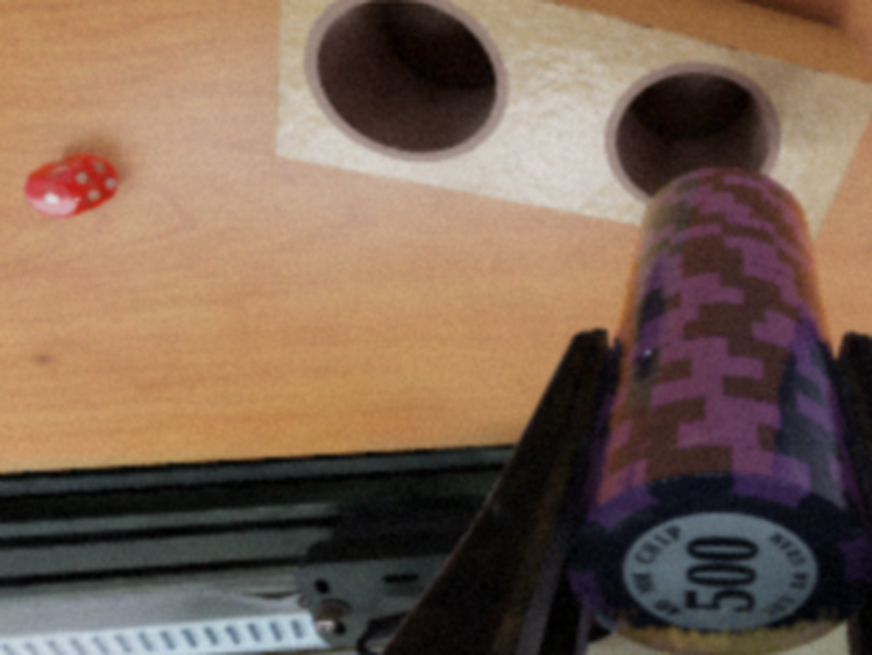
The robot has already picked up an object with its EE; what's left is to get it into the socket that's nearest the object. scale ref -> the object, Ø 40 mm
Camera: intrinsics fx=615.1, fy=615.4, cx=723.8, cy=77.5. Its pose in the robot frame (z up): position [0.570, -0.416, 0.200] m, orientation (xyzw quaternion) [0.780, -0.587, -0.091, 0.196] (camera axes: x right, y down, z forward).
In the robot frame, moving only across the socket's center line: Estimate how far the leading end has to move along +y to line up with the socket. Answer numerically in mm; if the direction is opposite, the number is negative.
+6.6

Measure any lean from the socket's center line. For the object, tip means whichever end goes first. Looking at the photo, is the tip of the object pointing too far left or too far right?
It's pointing too far right.

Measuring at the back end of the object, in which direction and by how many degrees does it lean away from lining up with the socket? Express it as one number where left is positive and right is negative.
+5.3°

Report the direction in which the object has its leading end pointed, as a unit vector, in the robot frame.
[0.00, -0.10, -1.00]

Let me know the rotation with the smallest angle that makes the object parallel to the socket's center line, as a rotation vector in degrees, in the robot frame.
[6, 0, 0]

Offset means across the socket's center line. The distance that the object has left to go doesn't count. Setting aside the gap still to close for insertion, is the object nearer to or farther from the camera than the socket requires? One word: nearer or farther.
farther

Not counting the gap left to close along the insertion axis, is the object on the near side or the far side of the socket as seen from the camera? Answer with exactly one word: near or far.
far

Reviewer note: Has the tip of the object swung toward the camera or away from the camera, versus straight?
The tip has swung 2.1° away from the camera.

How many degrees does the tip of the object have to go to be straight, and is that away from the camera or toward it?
2.1°, toward the camera

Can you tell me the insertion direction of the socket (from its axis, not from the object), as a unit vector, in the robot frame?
[0.00, 0.00, -1.00]
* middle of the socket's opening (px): [693, 143]
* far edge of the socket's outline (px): [701, 206]
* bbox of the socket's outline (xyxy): [615, 72, 769, 206]
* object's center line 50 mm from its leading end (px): [721, 440]
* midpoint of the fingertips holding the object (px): [723, 348]
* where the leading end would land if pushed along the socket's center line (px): [712, 156]
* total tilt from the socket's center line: 5.7 deg
